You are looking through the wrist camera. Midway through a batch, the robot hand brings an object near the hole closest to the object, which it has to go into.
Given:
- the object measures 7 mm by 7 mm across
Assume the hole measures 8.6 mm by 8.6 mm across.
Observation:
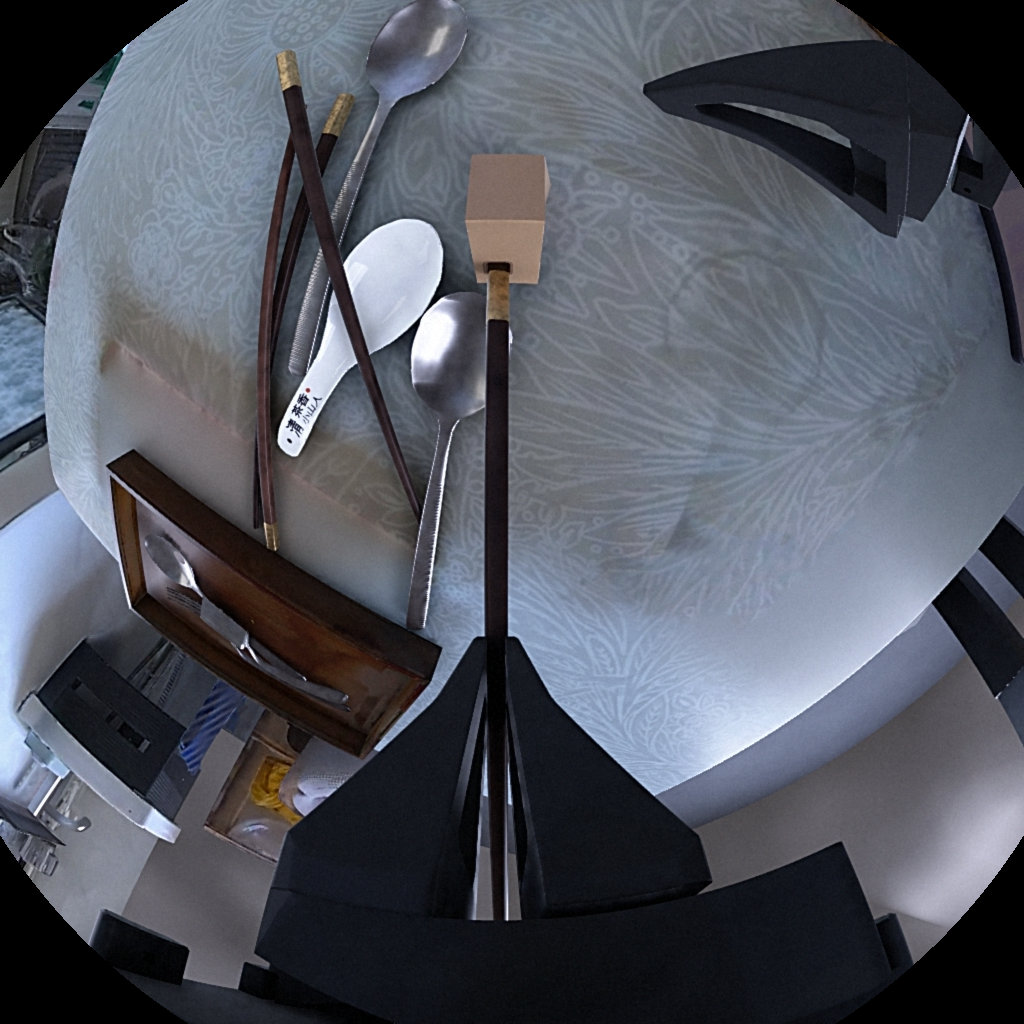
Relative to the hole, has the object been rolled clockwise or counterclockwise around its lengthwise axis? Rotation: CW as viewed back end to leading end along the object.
Clockwise

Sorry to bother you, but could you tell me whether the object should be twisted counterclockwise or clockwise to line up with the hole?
Counterclockwise

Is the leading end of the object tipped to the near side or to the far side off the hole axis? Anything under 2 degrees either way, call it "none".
Far side

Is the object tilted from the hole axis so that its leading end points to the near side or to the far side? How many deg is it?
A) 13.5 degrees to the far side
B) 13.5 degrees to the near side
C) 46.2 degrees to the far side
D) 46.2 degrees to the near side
A

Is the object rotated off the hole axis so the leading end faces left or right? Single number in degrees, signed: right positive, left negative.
-1.1

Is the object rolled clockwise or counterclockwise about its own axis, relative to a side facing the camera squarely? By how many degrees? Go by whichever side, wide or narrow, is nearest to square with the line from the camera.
Clockwise, 7.2 degrees

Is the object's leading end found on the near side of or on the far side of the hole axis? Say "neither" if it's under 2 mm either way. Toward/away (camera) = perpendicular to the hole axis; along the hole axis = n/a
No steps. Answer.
neither

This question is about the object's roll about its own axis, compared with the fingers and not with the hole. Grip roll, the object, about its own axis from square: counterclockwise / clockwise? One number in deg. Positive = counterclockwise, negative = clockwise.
-8.0
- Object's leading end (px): [498, 275]
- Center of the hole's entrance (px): [498, 268]
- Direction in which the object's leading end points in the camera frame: [0.00, -0.99, 0.16]
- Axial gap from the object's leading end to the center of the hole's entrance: 2.7 mm
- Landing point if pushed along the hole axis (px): [498, 268]
